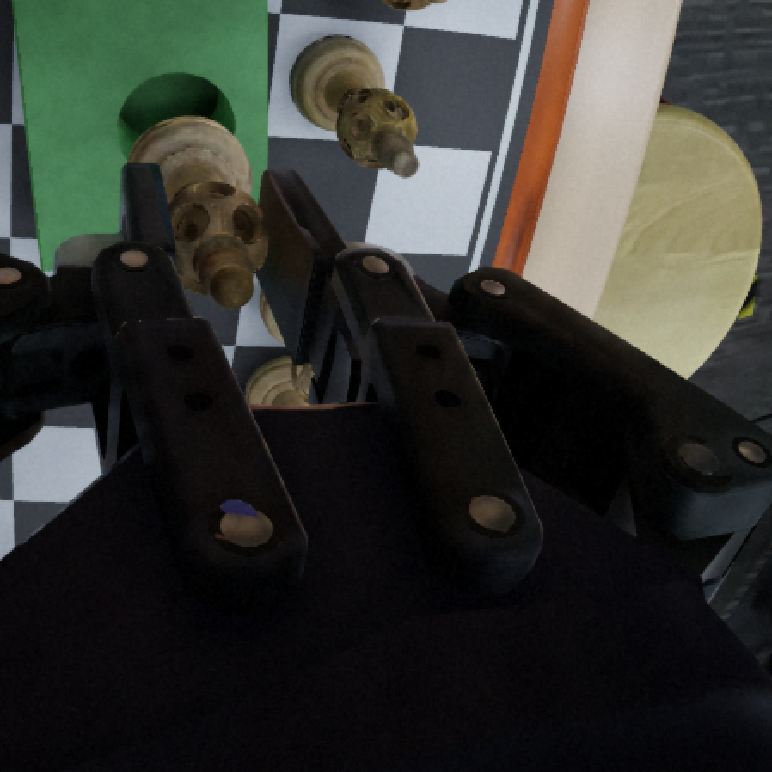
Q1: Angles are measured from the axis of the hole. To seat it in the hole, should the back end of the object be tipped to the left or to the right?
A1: left
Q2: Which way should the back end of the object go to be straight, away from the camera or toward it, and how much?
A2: Away from the camera, 6 degrees.
